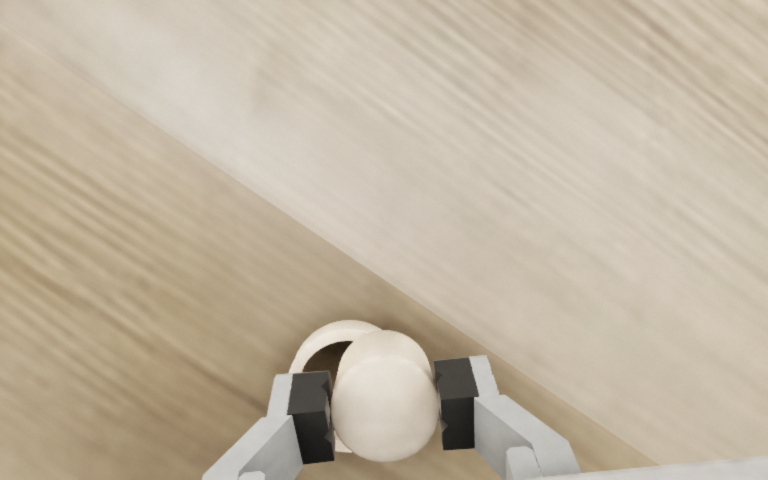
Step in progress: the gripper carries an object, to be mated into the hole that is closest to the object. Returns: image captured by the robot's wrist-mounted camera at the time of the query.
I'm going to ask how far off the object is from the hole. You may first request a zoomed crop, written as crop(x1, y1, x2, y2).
crop(260, 180, 560, 480)
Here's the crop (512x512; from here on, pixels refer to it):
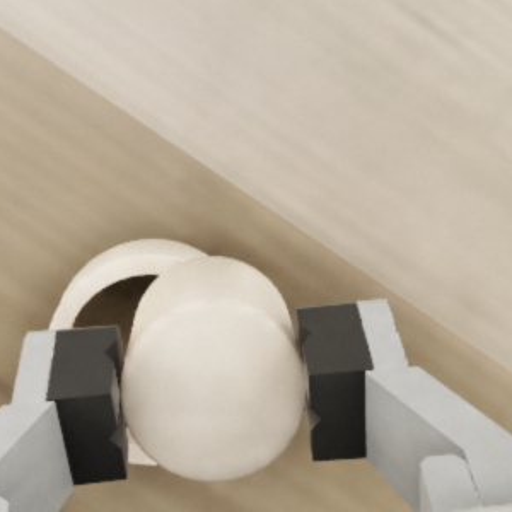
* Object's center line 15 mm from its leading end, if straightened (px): (213, 360)
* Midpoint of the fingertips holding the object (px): (210, 340)
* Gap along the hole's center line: 3.0 mm
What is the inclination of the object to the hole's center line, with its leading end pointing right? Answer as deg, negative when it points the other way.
0
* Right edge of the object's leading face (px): (290, 336)
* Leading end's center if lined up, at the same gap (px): (149, 366)
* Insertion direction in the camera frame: [-0.01, -0.08, 1.00]
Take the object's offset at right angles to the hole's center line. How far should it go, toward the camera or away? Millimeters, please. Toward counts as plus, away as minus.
-7.2 mm
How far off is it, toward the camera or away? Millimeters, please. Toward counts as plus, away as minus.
+7.2 mm
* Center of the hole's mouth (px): (149, 361)
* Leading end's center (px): (212, 332)
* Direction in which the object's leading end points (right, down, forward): [-0.01, -0.08, 1.00]
